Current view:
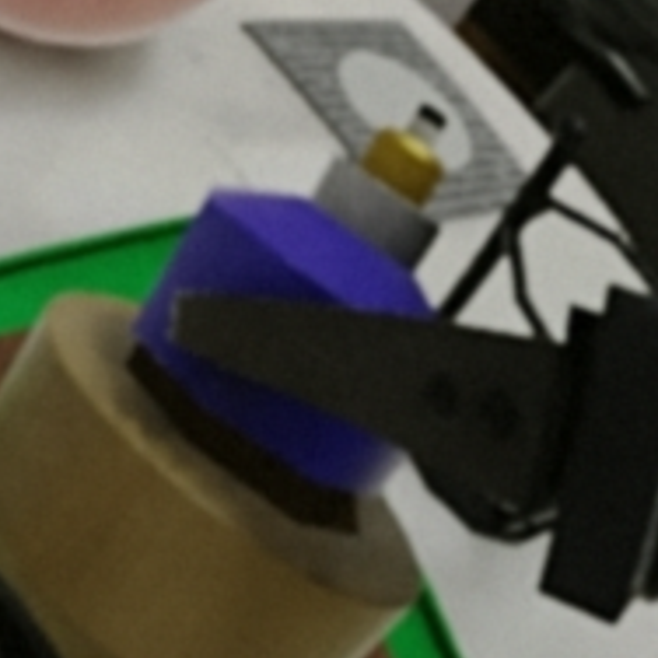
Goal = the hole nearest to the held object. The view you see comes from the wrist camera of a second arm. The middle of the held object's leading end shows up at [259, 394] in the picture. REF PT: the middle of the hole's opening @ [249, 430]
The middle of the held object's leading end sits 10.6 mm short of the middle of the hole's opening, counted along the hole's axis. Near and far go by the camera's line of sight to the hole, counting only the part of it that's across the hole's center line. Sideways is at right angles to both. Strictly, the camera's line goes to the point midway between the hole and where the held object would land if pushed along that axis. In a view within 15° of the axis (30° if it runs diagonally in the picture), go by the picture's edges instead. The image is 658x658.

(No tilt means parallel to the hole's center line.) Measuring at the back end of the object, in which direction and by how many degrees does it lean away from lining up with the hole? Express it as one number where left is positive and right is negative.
+2°
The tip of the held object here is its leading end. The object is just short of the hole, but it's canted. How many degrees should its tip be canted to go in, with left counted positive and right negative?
+2°
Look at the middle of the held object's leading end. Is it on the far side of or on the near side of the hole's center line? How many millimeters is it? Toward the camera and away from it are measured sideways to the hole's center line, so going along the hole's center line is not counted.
Unclear from this view: somewhere between 17 mm to the near side and 5 mm to the near side. I'd look again from closer, or from another side.
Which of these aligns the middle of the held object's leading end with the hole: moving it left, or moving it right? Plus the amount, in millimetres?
3 mm right
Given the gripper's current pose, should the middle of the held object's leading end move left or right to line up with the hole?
Right
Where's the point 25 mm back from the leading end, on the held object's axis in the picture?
[317, 305]
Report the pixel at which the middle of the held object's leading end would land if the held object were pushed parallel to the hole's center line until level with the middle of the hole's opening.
[233, 429]
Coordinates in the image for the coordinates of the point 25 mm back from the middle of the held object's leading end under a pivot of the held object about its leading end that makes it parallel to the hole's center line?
[320, 307]
